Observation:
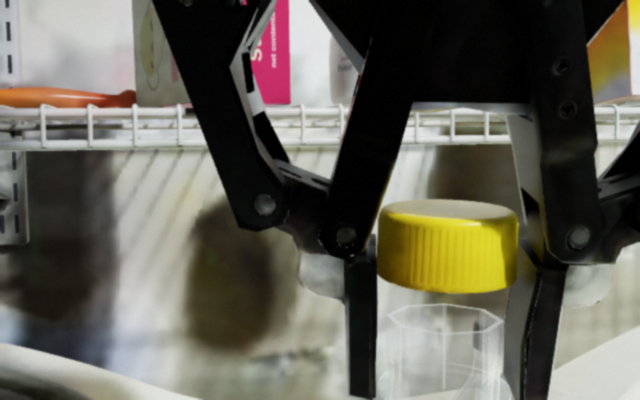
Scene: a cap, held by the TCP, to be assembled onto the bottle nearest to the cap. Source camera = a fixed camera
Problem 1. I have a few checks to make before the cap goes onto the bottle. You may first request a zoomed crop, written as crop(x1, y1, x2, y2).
crop(340, 150, 540, 350)
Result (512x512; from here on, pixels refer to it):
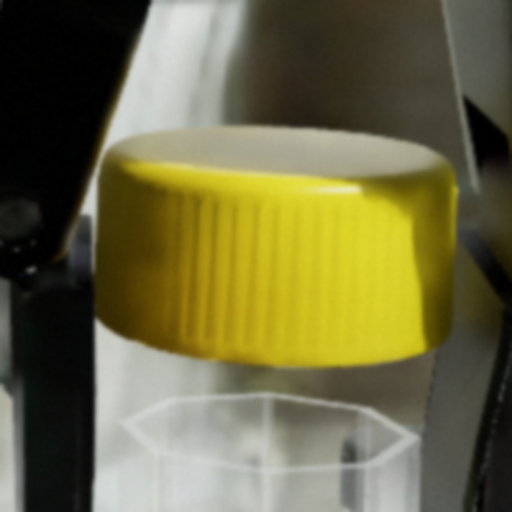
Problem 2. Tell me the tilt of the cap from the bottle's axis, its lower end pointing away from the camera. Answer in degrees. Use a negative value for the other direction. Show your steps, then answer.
Lower end at (268, 317)
10 mm back along its center line: (272, 218)
If it were straight, that would be at (270, 217)
The difference has a component of 0.9 px towards the camera
At about 1.43 px/mm, that's 0.9 / 1.43 = 0.6 mm
Its rear end leans asin(0.6 / 10) = 3° that way, so its lower end points away from the camera
=> 3
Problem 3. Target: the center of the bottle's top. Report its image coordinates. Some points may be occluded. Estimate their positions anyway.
(267, 428)
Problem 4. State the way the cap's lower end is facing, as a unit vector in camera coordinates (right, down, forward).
[-0.01, 0.99, 0.15]
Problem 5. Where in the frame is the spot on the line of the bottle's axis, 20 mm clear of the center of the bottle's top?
(270, 229)
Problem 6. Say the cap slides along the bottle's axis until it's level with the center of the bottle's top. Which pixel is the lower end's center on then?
(266, 426)
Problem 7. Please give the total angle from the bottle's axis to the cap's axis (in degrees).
4
